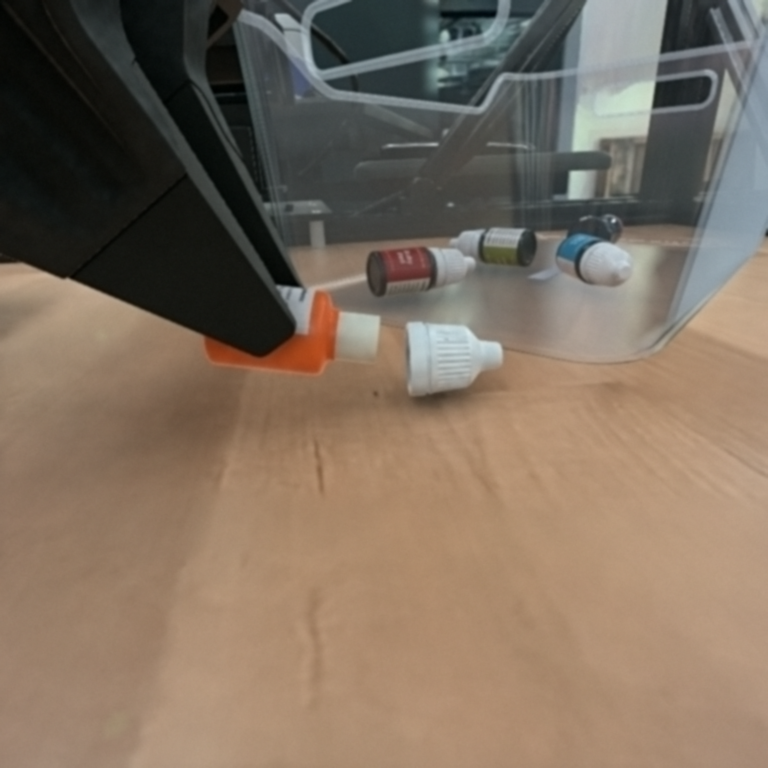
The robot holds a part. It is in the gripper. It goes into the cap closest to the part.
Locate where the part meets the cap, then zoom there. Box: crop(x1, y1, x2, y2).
crop(260, 270, 440, 450)
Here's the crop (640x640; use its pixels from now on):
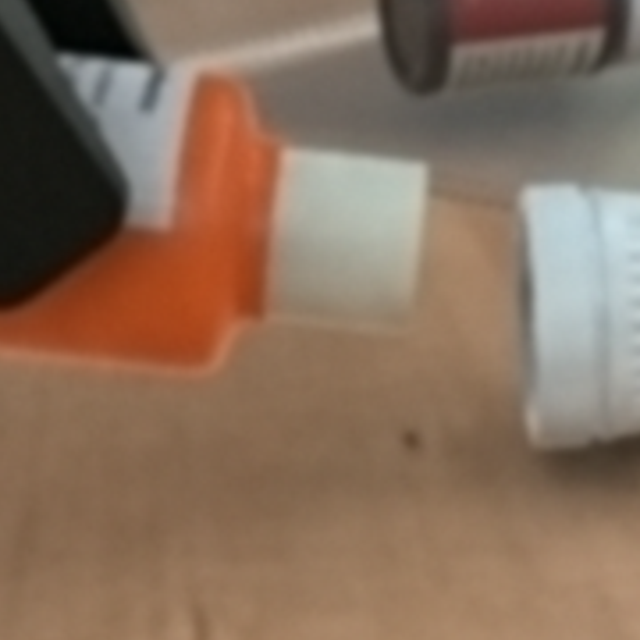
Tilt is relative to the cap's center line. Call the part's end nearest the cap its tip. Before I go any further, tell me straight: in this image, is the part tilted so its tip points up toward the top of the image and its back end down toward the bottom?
No
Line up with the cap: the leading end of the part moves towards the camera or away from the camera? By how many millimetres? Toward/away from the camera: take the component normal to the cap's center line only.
Can't tell exactly from this view: probably between 1.0 mm towards and 13.0 mm away. A closer look or another angle would help.
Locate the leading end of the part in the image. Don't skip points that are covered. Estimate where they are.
(416, 249)
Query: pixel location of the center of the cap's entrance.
(527, 318)
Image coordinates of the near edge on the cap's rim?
(535, 320)
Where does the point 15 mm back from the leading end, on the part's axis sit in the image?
(179, 222)
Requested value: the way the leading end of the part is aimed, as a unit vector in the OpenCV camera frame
[0.99, 0.11, 0.05]
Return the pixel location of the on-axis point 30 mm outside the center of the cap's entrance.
(70, 340)
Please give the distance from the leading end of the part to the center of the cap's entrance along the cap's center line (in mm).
7.1 mm
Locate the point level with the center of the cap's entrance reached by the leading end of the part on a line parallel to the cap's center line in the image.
(528, 244)
